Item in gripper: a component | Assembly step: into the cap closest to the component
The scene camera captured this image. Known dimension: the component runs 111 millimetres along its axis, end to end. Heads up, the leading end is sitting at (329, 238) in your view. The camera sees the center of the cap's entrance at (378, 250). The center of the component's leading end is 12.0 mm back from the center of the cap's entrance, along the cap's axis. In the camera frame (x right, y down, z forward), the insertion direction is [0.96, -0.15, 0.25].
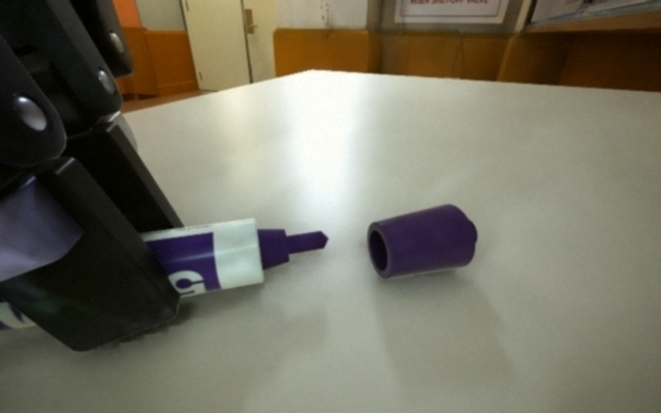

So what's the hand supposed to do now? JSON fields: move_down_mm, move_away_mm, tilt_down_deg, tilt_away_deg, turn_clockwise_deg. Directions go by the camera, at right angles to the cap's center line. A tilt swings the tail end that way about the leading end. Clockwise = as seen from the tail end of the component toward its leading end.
{"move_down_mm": 5.8, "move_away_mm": -4.0, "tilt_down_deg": 1, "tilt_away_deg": 0, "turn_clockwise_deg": 0}
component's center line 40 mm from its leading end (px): (172, 263)
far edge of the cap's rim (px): (370, 251)
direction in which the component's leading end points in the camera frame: [0.96, -0.13, 0.25]
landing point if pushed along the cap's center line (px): (368, 231)
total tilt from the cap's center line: 1.3 degrees
